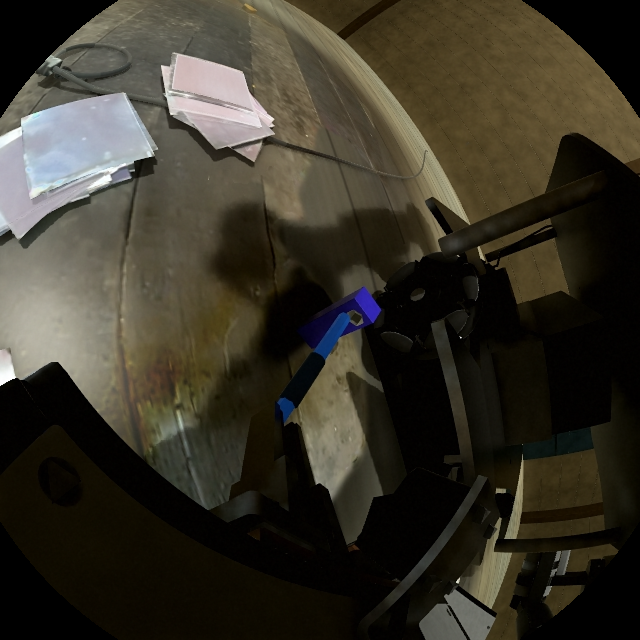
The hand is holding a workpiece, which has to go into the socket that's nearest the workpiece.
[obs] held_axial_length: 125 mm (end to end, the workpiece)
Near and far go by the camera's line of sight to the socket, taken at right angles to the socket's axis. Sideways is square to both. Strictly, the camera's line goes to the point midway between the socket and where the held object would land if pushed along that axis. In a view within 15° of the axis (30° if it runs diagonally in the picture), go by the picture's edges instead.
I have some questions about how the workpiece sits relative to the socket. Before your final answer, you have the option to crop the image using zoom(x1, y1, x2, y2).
zoom(300, 240, 400, 340)
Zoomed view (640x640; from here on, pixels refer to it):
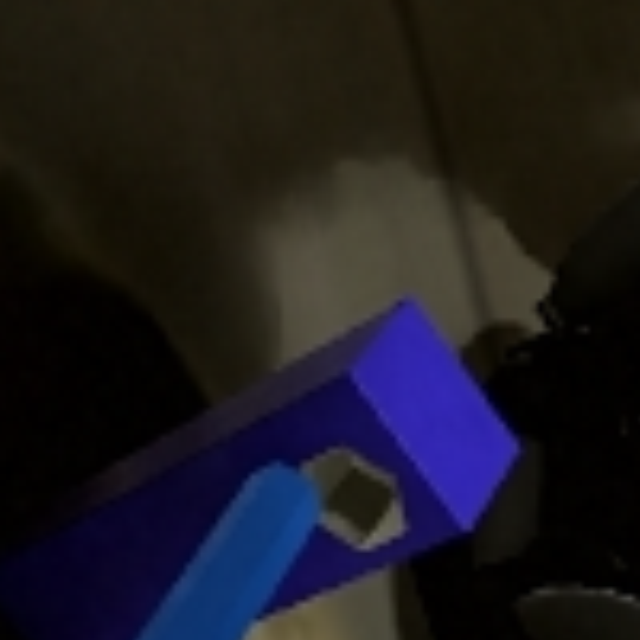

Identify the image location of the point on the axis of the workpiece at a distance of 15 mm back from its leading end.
(233, 574)

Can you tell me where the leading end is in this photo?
(286, 494)

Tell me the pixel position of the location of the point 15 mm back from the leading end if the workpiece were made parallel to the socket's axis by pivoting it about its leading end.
(227, 569)

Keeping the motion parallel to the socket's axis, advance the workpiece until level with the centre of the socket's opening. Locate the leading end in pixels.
(346, 418)

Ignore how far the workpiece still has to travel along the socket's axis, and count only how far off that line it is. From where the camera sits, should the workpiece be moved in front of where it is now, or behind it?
behind

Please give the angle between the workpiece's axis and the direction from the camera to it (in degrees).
44

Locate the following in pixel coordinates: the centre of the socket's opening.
(352, 499)

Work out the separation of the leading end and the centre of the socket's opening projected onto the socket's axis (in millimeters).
17.4

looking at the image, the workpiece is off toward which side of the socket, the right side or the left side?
the left side
